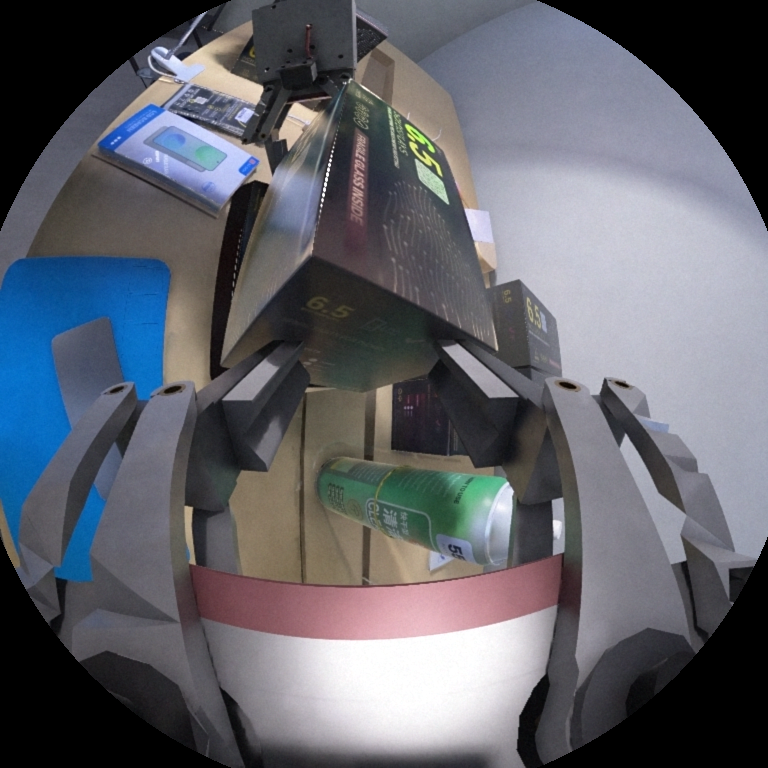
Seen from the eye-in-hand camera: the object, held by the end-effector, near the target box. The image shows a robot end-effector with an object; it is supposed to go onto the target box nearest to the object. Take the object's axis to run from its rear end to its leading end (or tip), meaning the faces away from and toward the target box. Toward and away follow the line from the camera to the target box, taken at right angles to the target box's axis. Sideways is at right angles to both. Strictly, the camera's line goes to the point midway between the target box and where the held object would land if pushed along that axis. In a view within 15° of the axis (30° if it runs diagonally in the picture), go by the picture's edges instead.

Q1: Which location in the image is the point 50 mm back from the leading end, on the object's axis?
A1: (353, 220)
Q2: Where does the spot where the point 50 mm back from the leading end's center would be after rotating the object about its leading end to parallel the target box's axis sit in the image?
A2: (353, 229)
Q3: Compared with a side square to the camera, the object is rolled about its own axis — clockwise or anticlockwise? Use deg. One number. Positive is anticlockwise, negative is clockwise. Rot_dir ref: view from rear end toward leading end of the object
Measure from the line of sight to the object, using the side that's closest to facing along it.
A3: 28
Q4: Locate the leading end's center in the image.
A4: (310, 262)
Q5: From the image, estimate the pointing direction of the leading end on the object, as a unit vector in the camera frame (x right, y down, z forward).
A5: [-0.68, 0.21, 0.70]
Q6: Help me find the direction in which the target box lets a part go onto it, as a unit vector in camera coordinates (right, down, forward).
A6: [-0.68, 0.08, 0.73]
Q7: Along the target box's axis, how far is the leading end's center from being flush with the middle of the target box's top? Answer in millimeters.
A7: 25.3 mm
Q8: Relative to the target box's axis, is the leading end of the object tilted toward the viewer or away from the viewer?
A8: toward
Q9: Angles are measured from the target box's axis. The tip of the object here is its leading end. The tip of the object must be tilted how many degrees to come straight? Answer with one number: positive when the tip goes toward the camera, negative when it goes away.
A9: -6°
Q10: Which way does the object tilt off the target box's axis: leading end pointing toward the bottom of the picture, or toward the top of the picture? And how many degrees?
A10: down, 5 deg
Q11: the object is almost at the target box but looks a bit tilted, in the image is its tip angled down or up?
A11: its tip is angled down.
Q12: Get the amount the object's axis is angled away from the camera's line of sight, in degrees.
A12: 46 deg
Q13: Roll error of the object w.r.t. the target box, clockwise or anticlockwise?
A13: clockwise
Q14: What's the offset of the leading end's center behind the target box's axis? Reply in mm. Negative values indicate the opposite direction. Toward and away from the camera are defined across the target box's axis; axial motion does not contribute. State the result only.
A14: 0.0
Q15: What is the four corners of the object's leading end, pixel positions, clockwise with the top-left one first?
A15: (276, 168), (363, 214), (362, 393), (219, 366)
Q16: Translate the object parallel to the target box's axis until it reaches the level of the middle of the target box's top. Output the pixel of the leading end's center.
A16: (294, 276)
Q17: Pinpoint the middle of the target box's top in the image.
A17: (294, 276)
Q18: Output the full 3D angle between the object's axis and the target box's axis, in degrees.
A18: 8 deg
